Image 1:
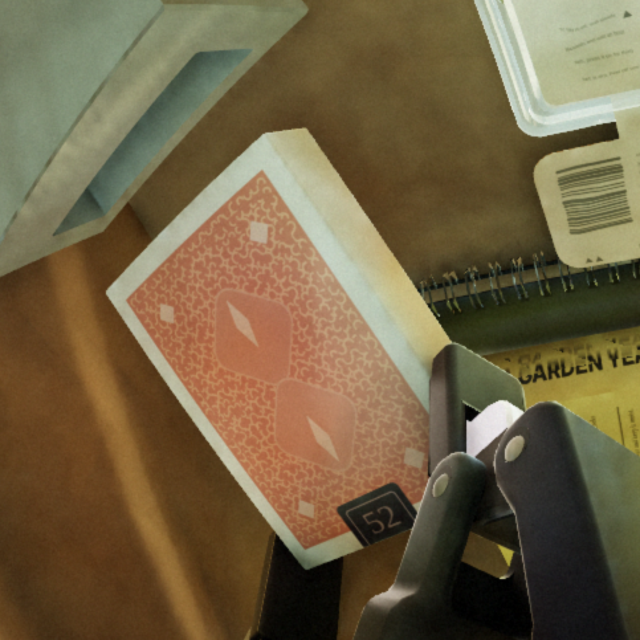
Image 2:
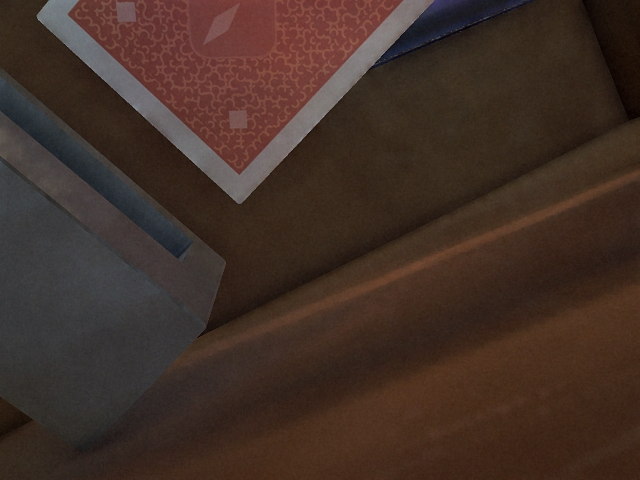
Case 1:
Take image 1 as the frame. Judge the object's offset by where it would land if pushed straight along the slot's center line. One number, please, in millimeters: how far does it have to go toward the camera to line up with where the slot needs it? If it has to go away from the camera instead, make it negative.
+6.7 mm
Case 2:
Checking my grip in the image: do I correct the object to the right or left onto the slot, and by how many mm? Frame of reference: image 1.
Left, 1.6 mm
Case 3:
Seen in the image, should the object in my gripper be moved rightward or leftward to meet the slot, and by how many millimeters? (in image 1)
Leftward, 1.6 mm
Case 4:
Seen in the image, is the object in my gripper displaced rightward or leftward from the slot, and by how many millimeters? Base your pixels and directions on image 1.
Rightward, 1.6 mm
